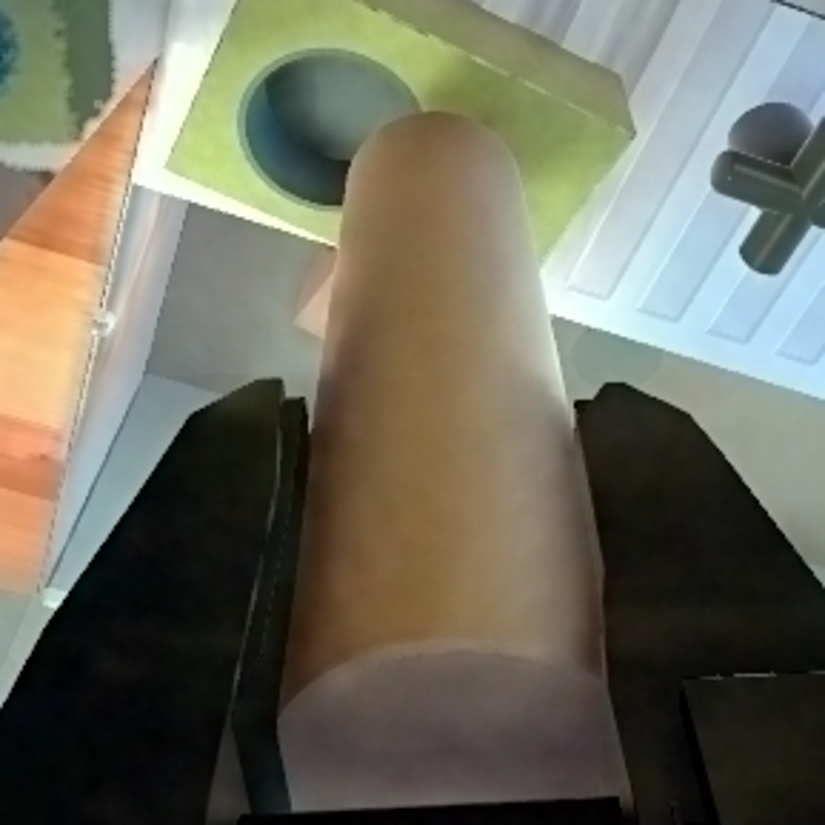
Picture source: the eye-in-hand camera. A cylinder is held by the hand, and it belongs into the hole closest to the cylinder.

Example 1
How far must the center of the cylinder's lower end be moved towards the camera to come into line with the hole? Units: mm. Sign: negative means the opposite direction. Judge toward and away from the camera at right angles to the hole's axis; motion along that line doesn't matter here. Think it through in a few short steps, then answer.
Leading end at (433, 189), hole at (331, 134)
Gap along the axis ≈ 17.9 mm
Pushed straight in, it lands at (439, 135)
Its miss has a component of 20.8 px towards the camera
Scale that way ≈ 4.61 px/mm
Offset = 20.8 / 4.61 = 4.5 mm
Answer: -4.5

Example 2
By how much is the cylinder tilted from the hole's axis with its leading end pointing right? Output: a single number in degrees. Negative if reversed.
-4

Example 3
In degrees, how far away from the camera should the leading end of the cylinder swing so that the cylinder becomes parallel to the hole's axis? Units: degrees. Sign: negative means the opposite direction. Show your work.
If it were straight, the cylinder would be seen about 34° from end-on
It's seen about 30° from end-on
Its back end leans 34 - 30 = 4° towards the camera, so its leading end points away from the camera
Answer: -4
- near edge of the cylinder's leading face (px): (452, 112)
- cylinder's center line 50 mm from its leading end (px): (440, 405)
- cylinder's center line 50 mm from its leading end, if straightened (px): (408, 426)
